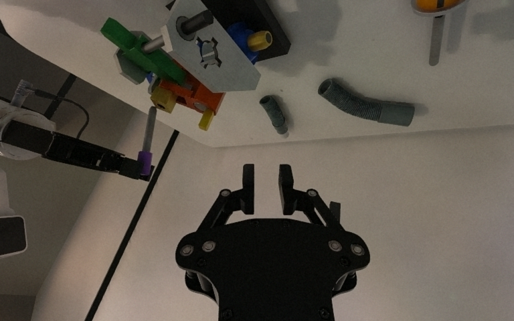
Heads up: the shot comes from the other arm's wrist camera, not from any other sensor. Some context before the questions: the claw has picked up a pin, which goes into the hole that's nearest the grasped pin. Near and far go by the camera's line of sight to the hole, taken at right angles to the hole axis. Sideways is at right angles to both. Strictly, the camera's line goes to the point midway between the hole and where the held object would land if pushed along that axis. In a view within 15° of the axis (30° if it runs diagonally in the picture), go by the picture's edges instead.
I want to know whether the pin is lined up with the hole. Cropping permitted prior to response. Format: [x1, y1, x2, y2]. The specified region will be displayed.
[100, 70, 200, 170]
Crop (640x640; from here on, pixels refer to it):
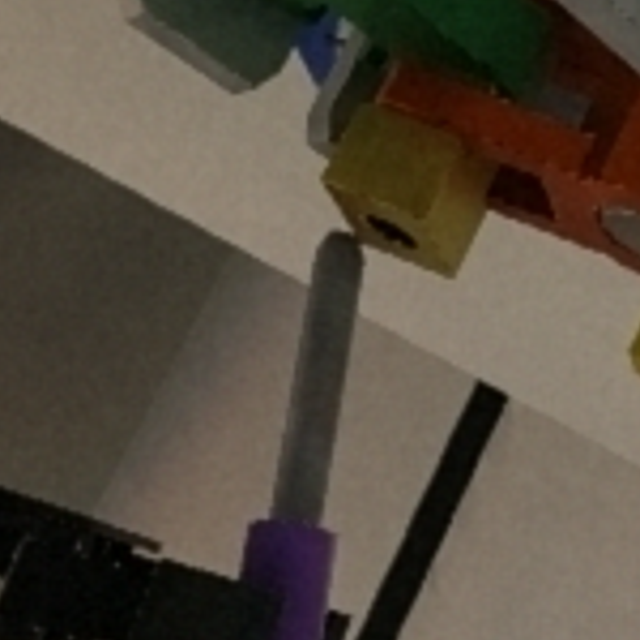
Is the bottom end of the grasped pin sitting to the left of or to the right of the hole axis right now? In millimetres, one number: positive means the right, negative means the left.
-6.0
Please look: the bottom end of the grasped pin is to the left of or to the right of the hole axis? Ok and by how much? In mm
6.0 mm left
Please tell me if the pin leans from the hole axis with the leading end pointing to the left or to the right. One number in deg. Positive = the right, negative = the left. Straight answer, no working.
-15
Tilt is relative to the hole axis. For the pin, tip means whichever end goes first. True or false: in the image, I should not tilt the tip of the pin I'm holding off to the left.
True
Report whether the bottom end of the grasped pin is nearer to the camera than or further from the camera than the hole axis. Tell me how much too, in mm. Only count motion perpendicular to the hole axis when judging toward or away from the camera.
Hard to tell from this view: somewhere between 0.0 mm and 10.0 mm further. I'd look again from closer, or from another side.
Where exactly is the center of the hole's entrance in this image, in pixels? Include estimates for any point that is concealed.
(389, 231)
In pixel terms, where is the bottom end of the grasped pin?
(344, 234)
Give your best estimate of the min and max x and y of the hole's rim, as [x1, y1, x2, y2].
[363, 216, 414, 246]
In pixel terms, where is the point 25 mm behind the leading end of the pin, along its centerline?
(320, 372)
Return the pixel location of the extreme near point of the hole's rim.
(393, 224)
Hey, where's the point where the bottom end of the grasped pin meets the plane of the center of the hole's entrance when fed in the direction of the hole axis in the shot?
(349, 224)
